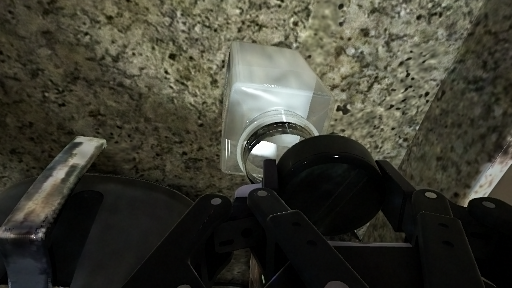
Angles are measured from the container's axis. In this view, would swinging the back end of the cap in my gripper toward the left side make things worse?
Yes
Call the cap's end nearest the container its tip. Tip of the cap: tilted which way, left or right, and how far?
7° to the right
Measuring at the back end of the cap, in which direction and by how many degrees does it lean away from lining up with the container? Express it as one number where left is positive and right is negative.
+7°
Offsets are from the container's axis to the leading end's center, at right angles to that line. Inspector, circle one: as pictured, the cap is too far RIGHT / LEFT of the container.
Right
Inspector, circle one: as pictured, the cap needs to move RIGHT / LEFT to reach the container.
Left
